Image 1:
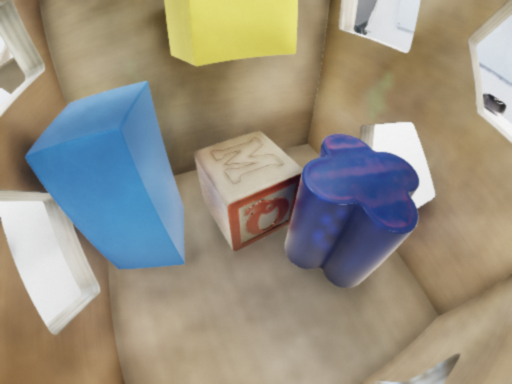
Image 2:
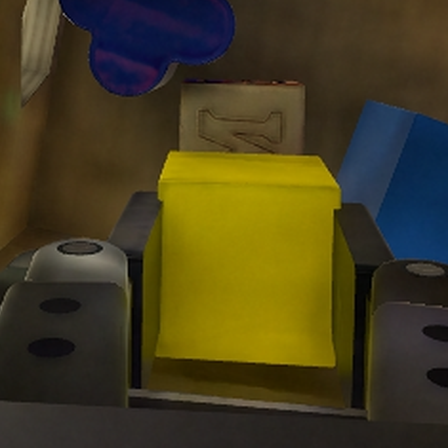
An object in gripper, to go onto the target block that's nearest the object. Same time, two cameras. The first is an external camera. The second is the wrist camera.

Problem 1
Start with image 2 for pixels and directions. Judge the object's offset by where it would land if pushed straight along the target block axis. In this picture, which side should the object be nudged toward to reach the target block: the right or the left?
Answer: It should be nudged toward the right.
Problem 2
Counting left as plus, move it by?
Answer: -0.8 mm
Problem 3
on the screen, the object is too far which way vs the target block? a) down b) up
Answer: a
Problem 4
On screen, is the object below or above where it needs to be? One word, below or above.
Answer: below
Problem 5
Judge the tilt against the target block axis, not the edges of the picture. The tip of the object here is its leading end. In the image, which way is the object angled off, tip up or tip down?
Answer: Tip up
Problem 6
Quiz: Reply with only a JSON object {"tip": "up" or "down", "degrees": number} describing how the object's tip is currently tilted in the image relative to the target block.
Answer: {"tip": "up", "degrees": 4}
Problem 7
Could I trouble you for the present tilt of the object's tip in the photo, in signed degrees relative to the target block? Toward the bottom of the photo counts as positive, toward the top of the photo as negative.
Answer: -4°
